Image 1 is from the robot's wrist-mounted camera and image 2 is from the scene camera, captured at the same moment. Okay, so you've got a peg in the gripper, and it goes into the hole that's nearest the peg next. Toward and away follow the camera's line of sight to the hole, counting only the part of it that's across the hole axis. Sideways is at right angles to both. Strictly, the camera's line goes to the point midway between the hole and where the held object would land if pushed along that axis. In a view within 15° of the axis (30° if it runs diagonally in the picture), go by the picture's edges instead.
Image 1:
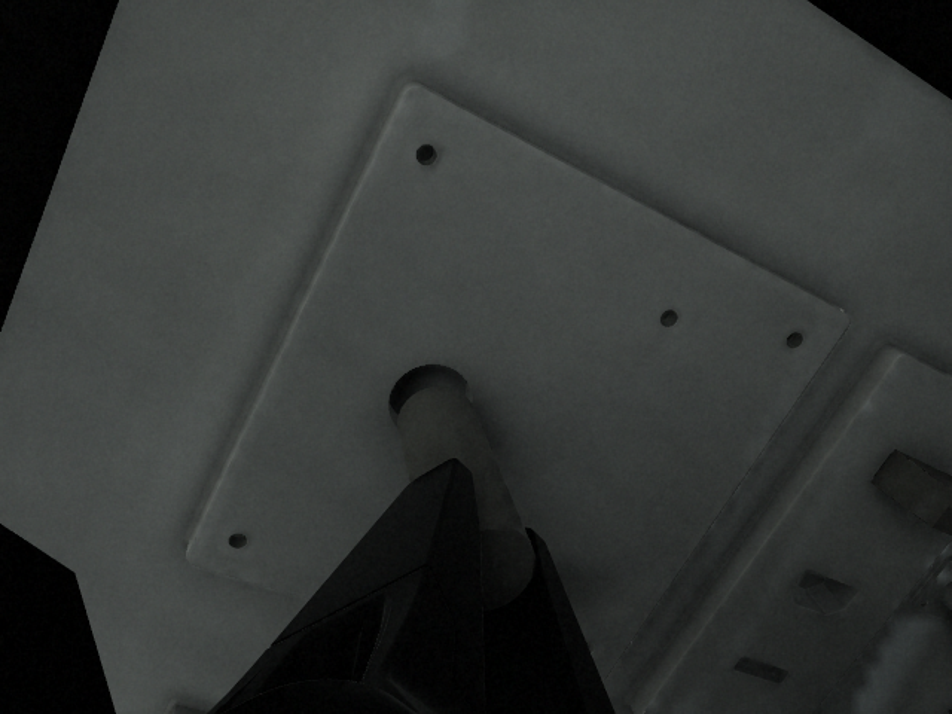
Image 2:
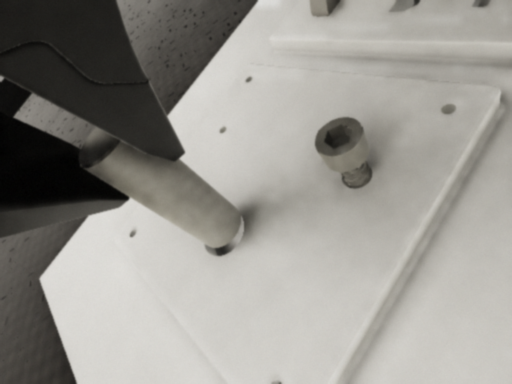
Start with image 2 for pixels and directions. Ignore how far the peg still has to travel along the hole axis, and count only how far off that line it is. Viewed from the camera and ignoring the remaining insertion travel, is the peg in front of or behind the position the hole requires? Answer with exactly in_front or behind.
in_front

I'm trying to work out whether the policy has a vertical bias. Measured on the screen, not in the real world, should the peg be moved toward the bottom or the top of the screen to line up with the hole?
Bottom

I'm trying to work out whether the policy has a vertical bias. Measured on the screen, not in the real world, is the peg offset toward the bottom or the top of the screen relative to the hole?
Top

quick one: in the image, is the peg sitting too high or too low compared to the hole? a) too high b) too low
a
